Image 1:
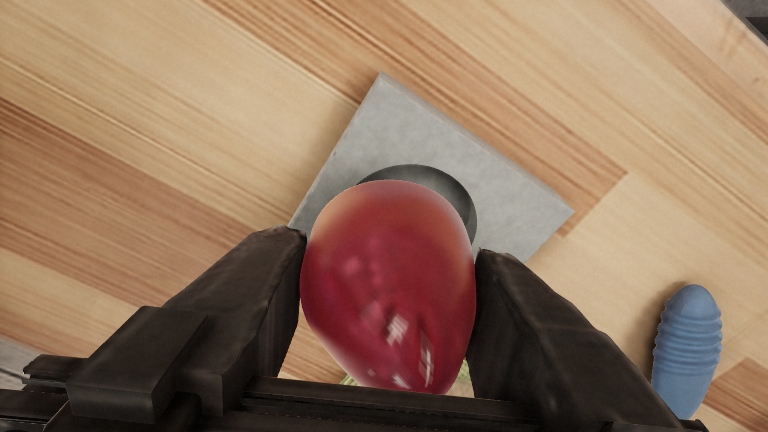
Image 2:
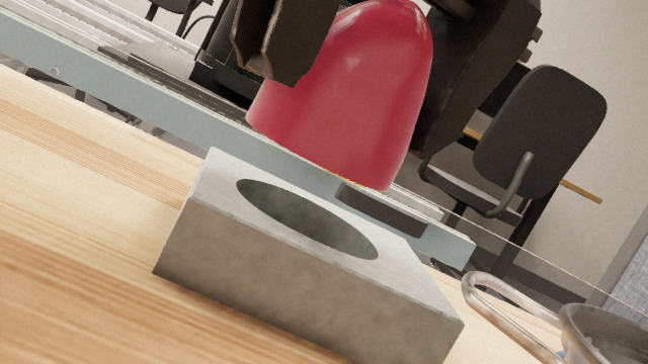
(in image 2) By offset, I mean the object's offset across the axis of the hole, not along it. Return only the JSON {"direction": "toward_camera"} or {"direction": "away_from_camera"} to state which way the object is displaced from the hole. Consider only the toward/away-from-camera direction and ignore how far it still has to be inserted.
{"direction": "toward_camera"}
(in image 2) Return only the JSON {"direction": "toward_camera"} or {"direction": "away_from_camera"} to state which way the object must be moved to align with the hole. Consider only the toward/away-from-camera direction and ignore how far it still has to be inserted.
{"direction": "away_from_camera"}
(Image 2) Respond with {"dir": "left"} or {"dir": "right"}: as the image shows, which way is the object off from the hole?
{"dir": "left"}
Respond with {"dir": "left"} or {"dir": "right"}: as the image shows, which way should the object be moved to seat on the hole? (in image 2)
{"dir": "right"}
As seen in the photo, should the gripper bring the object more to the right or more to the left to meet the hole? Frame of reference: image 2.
It should bring it more to the right.
